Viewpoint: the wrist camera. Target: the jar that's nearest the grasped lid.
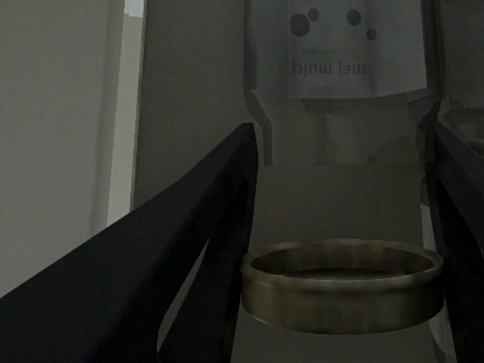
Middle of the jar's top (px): [348, 164]
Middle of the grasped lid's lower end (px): [341, 254]
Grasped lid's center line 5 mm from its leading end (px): [341, 277]
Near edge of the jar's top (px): [350, 163]
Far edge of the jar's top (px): [348, 164]
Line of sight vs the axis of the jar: 90°
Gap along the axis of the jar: 2.12 cm
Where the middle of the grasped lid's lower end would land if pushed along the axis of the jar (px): [338, 164]
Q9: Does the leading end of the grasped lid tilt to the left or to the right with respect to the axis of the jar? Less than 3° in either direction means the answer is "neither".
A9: neither
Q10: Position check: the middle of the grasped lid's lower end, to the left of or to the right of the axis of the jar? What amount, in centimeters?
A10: 0.25 cm left
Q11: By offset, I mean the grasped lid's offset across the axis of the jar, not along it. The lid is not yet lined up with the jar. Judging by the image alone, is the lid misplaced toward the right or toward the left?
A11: Toward the left
